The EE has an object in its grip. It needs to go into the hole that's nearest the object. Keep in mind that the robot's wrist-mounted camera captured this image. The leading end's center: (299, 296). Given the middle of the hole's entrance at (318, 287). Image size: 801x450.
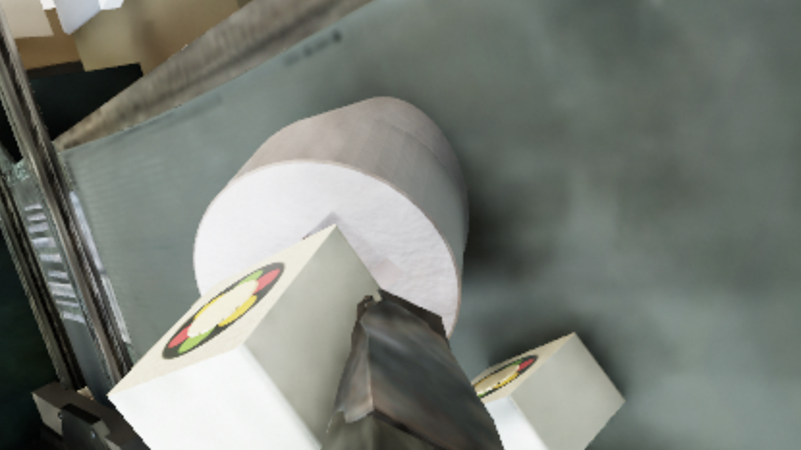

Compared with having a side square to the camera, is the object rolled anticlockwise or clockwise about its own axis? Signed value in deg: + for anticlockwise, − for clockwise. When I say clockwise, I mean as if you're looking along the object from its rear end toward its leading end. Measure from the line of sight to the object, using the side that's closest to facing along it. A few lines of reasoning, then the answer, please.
Across its leading end, its midline runs from (270, 256) to (328, 335)
Square to the camera, that would run from (259, 265) to (341, 327)
So it's rolled about 23° clockwise
Answer: -23
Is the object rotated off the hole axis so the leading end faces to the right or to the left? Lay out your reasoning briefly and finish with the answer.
Leading end at (299, 296)
30 mm back along its center line: (225, 395)
If it were straight, that would be at (254, 397)
The difference has a component of 27.3 px to the left
At about 5.9 px/mm, that's 27.3 / 5.9 = 4.6 mm
Its rear end leans asin(4.6 / 30) = 9° that way, so its leading end points to the right
Answer: Right
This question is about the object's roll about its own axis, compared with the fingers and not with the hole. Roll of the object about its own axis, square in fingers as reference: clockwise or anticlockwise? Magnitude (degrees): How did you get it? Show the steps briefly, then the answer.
Across its leading end, its midline runs from (270, 256) to (328, 335)
Square in the fingers, that would run from (264, 260) to (335, 332)
So it's rolled about 11° clockwise
Answer: Clockwise, 11°
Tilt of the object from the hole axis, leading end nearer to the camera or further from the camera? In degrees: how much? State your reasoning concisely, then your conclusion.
Leading end at (299, 296)
30 mm back along its center line: (225, 395)
If it were straight, that would be at (254, 397)
The difference has a component of 13.0 px further from the camera
At about 4.07 px/mm, that's 13.0 / 4.07 = 3.2 mm
Its rear end leans asin(3.2 / 30) = 6° that way, so its leading end points nearer to the camera
Answer: Nearer, 6°
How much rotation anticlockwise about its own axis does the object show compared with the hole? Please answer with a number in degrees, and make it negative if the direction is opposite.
-13
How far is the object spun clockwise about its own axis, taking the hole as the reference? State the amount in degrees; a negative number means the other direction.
+13
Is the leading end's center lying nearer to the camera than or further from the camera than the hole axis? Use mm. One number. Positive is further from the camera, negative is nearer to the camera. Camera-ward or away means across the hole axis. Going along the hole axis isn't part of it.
-20.5
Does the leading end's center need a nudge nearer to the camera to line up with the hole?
No
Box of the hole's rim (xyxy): [240, 209, 406, 354]
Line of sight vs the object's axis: 45°
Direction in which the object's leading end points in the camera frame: [0.46, -0.47, 0.75]
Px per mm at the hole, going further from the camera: 2.9
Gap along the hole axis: 33.4 mm
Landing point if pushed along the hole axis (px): (332, 223)
